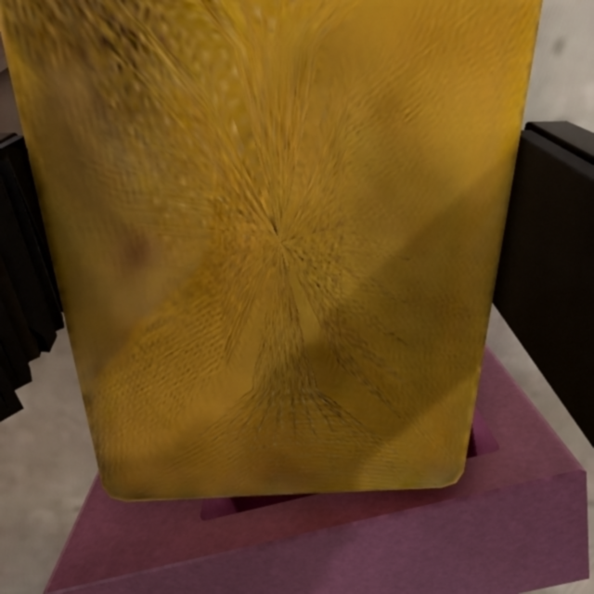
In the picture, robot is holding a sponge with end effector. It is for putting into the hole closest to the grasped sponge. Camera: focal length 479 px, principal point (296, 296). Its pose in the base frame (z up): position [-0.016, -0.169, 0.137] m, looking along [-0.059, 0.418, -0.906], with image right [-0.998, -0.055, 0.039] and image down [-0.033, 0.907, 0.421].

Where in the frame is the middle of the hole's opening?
(340, 452)
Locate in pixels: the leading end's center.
(285, 459)
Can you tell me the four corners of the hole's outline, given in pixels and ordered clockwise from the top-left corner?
(210, 453), (465, 390), (502, 450), (199, 522)
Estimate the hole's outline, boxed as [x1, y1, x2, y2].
[199, 390, 502, 522]
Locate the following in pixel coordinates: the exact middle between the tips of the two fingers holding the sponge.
(278, 216)
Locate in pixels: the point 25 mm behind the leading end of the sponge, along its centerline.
(282, 361)
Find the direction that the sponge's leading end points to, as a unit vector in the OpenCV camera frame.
[0.01, 0.92, 0.40]
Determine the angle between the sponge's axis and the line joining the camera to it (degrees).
47.9°
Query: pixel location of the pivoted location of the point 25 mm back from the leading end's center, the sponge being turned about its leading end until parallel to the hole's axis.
(249, 367)
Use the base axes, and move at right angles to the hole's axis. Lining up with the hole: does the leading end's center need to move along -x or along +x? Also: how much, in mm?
-x, 10.4 mm
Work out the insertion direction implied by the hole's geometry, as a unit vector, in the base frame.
[-0.32, 0.95, 0.00]
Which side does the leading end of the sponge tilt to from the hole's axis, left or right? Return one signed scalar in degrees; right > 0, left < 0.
-15.3
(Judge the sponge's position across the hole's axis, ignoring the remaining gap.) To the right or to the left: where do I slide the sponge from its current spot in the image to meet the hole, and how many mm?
To the right, 12.9 mm
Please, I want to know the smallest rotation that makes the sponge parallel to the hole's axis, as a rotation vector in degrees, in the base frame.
[-1, 0, 15]
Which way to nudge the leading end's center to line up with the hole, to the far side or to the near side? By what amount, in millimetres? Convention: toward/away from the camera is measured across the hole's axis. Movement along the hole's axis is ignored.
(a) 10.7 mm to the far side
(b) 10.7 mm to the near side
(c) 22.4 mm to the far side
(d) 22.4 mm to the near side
a
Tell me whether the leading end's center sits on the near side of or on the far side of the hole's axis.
Near side
